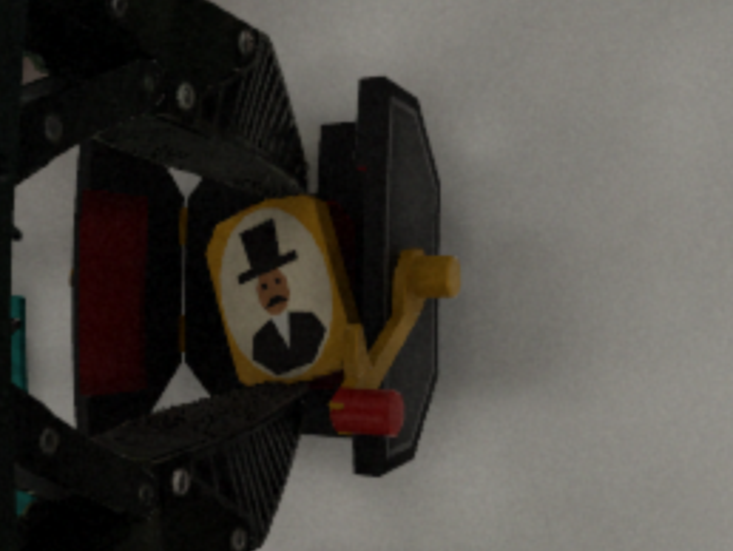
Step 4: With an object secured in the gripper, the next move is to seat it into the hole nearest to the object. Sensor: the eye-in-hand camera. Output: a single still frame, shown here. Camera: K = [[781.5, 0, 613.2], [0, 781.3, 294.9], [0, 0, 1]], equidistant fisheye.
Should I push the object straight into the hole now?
Not yet. Turn the object 19° clockwise, as seen from its tail end. Move the object 2 mm farther from the camera. Then guide it straight in.
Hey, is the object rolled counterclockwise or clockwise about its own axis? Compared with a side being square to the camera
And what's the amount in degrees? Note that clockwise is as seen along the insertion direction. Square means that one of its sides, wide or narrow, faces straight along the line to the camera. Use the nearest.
Counterclockwise, 20°
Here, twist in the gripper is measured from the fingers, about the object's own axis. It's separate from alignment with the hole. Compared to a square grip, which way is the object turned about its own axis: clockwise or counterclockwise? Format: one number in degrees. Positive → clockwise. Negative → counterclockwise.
-20
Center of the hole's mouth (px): (288, 294)
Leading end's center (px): (288, 292)
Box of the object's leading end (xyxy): [215, 182, 372, 399]
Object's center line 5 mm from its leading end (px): (277, 292)
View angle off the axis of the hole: 32°
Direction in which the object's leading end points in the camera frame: [0.17, 0.01, 0.99]
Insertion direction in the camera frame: [0.15, 0.00, 0.99]
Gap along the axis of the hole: 4 mm
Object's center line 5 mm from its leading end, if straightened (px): (278, 292)
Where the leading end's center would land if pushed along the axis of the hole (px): (294, 292)
